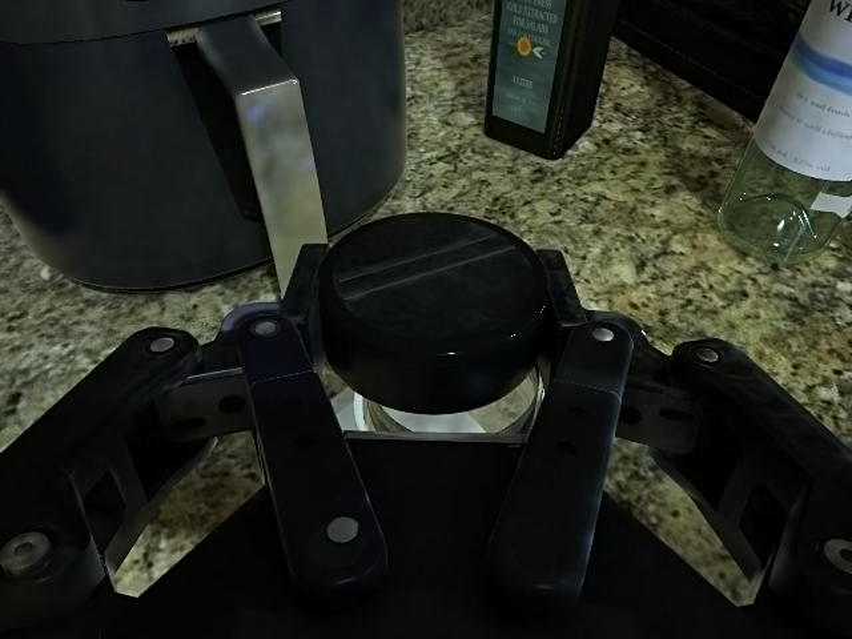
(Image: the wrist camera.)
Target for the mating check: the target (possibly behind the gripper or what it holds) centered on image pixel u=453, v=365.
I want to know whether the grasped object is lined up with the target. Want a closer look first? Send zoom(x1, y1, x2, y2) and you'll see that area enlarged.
zoom(170, 189, 620, 639)
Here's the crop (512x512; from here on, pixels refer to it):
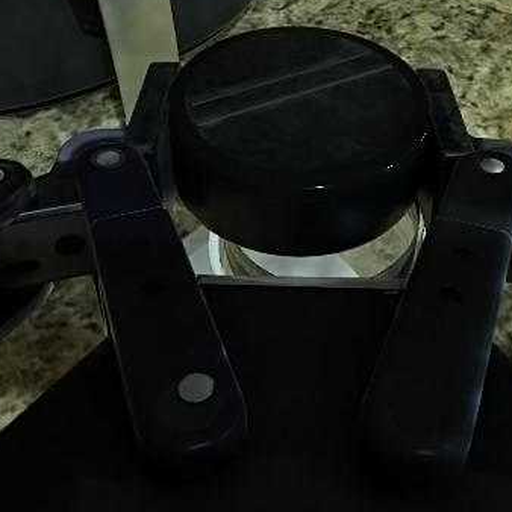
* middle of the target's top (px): (322, 200)
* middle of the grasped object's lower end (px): (296, 163)
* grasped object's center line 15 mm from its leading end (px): (298, 111)
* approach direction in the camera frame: [-0.01, 0.66, 0.75]
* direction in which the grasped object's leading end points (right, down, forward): [-0.02, 0.75, 0.66]
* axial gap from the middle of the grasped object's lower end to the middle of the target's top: 12.4 mm
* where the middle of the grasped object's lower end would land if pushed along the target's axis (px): (296, 197)

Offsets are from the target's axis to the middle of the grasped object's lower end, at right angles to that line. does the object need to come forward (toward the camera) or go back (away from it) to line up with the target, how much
forward, 0.7 mm

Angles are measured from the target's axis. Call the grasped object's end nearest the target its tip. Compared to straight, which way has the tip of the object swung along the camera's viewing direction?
Toward the camera

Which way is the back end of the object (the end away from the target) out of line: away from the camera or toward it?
Away from the camera
